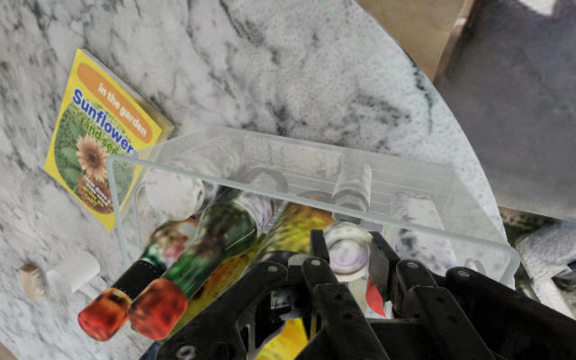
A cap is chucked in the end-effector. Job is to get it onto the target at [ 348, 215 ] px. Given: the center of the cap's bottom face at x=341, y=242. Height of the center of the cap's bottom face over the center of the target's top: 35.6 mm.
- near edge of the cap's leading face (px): x=345, y=221
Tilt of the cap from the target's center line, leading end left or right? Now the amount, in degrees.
left, 16 degrees
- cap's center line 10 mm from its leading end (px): x=344, y=252
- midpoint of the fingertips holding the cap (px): x=342, y=245
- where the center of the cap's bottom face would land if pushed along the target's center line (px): x=347, y=214
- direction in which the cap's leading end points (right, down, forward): [0.00, -0.32, 0.95]
